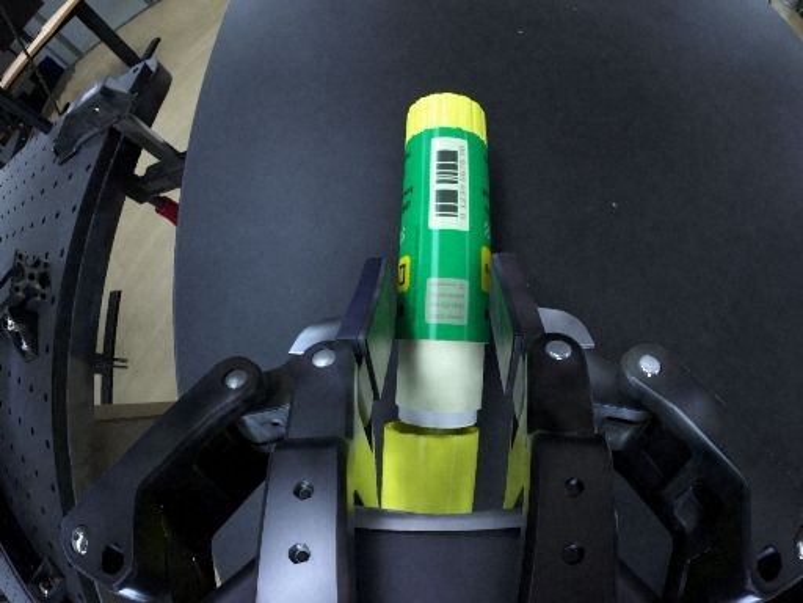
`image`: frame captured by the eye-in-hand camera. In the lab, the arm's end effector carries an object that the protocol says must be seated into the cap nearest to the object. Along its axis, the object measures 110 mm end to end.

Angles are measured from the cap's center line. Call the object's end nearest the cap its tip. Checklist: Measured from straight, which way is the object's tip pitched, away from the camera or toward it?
The tip is pitched 3° away from the camera.
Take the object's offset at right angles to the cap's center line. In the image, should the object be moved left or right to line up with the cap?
Left
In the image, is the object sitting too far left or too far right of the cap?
Right
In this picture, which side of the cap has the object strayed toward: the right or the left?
It has strayed toward the right.
